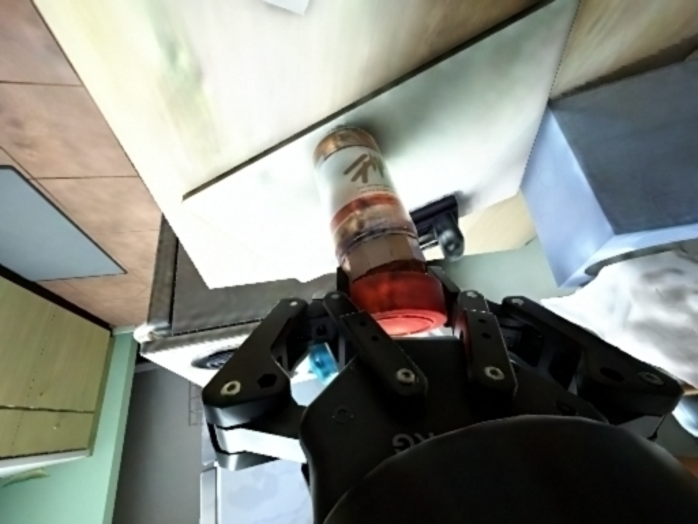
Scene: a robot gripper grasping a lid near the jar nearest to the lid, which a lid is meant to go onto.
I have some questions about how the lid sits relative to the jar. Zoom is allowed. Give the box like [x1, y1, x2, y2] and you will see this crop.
[290, 220, 460, 390]
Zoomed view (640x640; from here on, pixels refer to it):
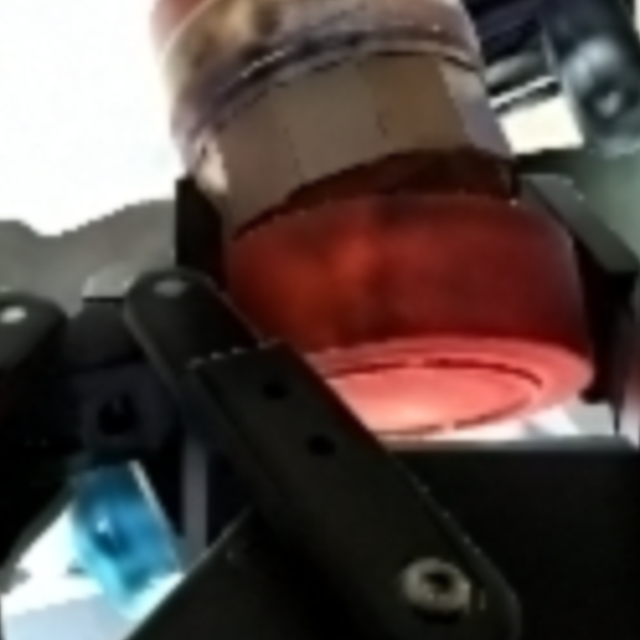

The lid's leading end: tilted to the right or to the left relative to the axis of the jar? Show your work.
Leading end at (386, 272)
20 mm back along its center line: (402, 400)
If it were straight, that would be at (430, 395)
The difference has a component of 28.5 px to the left
At about 6.97 px/mm, that's 28.5 / 6.97 = 4.1 mm
Its tail end leans asin(4.1 / 20) = 12° that way, so its leading end points to the right
Final answer: Right

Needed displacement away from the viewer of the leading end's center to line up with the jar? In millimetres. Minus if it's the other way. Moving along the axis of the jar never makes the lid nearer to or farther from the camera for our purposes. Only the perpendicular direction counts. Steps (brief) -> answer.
Leading end at (386, 272), jar at (372, 230)
Gap along the axis ≈ 6.9 mm
Pushed straight on, it lands at (372, 233)
Its miss has a component of 3.0 px away from the viewer
Scale that way ≈ 2.44 px/mm
Offset = 3.0 / 2.44 = 1.2 mm
Final answer: -1.2

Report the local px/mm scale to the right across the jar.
6.4

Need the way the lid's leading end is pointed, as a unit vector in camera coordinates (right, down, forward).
[-0.03, -0.87, 0.48]

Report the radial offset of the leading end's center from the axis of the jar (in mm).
1.3
